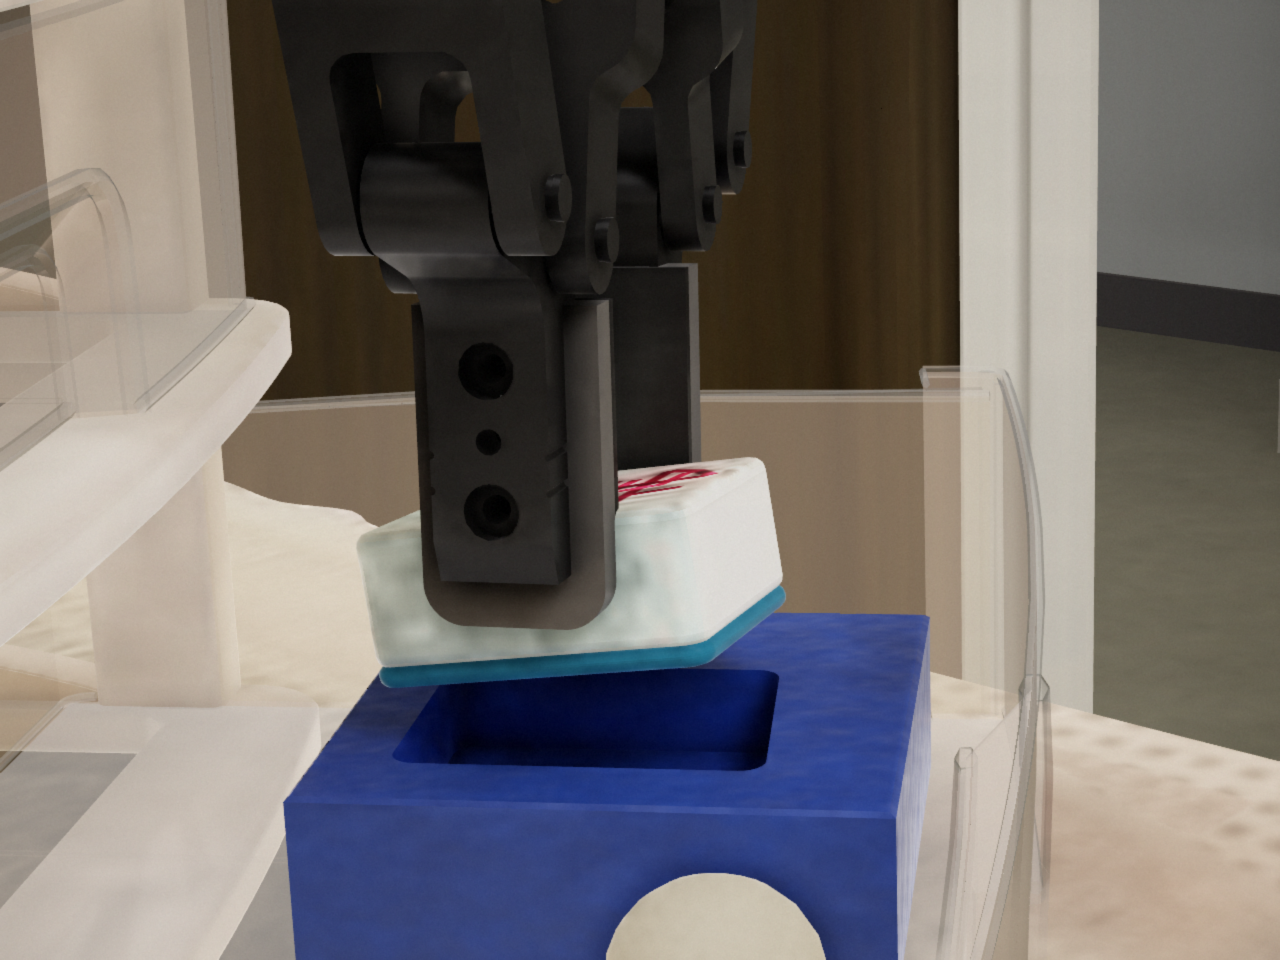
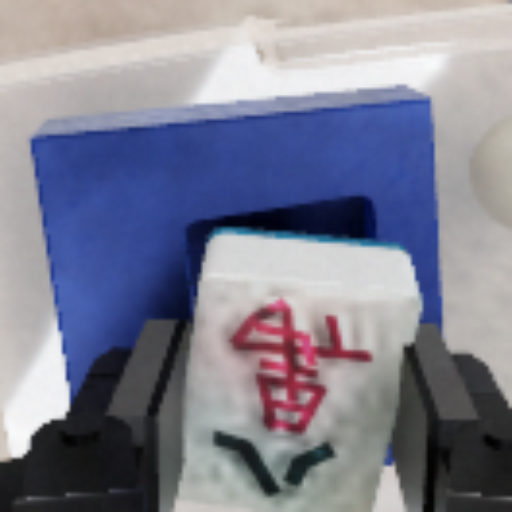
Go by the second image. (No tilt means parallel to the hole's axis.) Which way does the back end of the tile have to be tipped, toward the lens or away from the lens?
Toward the lens
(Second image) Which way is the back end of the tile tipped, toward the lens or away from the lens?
Away from the lens
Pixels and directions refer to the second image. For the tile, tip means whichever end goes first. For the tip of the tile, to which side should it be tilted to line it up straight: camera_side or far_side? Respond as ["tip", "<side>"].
["tip", "far_side"]
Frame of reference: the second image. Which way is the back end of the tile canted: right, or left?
It's canted left.
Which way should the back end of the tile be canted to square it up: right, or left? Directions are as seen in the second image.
It should be canted right.
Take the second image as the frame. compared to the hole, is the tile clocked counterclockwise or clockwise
clockwise
